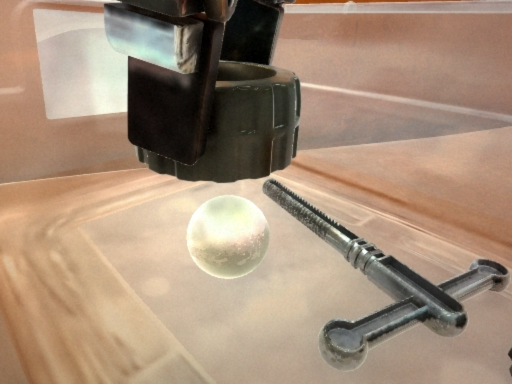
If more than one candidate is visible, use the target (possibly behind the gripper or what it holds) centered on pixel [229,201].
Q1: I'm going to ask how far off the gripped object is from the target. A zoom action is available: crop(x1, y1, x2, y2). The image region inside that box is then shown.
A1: crop(70, 30, 330, 290)
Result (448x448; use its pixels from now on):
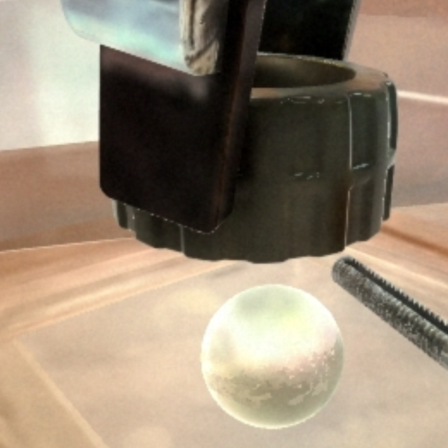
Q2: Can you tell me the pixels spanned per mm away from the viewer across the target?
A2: 2.1
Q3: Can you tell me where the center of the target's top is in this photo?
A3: (275, 295)
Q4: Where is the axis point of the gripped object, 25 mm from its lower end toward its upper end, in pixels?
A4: (254, 92)
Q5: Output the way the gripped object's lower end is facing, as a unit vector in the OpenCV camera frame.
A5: [-0.04, 0.88, 0.47]
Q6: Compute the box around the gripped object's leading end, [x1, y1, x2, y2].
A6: [115, 165, 389, 267]
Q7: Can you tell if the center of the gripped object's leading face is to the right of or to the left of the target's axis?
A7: left
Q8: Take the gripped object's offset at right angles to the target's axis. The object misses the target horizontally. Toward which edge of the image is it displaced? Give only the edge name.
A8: left
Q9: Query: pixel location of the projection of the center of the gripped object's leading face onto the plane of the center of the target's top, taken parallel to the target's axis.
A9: (254, 293)
